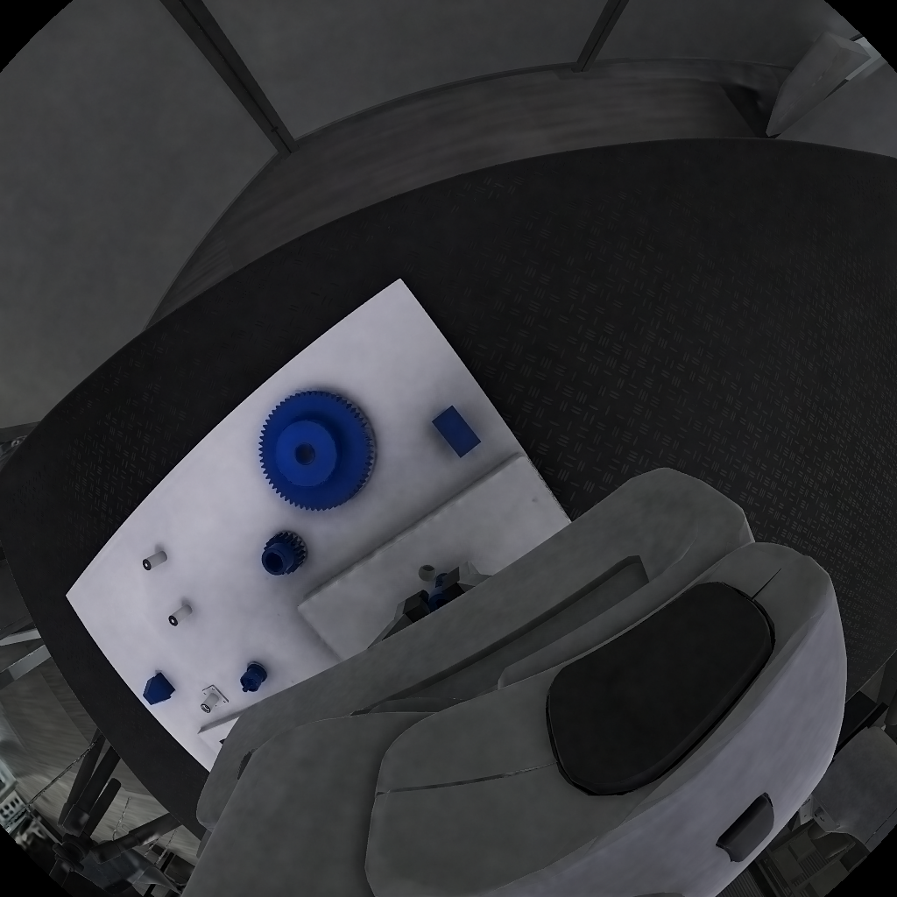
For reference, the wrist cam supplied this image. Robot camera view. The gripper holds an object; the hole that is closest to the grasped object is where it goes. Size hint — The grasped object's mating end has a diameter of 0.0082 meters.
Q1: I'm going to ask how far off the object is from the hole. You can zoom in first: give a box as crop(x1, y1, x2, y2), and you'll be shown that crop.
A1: crop(400, 540, 500, 640)
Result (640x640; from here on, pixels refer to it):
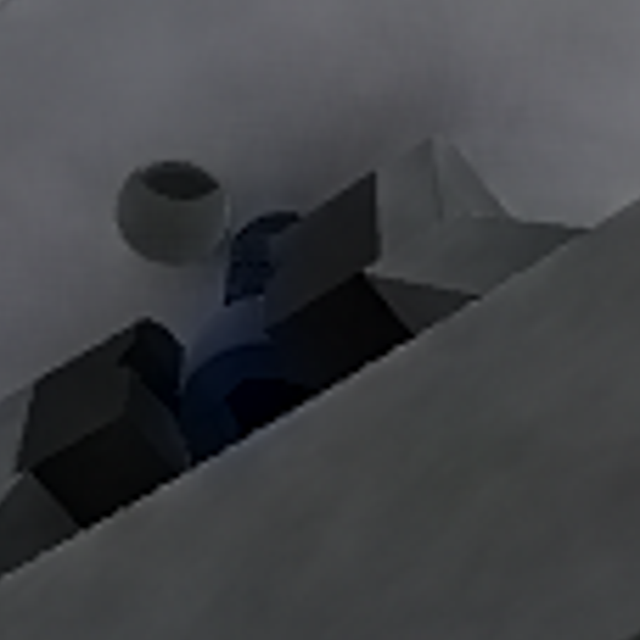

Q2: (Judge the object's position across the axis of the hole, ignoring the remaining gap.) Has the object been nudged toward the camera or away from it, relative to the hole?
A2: Away from it

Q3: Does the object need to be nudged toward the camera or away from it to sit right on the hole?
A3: Toward it

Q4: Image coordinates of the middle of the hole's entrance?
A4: [172, 214]

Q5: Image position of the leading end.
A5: [281, 255]

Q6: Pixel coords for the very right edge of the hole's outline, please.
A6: [228, 220]

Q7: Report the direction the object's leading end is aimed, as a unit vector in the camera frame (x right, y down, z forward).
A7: [0.02, -0.11, 0.99]

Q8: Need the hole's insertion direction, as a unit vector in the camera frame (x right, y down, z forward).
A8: [0.01, -0.09, 1.00]

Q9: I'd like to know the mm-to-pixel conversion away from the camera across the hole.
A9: 11.2

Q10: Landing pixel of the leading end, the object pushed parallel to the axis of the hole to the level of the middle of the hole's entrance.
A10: [282, 243]

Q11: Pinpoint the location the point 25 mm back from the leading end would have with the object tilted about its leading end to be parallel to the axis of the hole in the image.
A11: [273, 395]
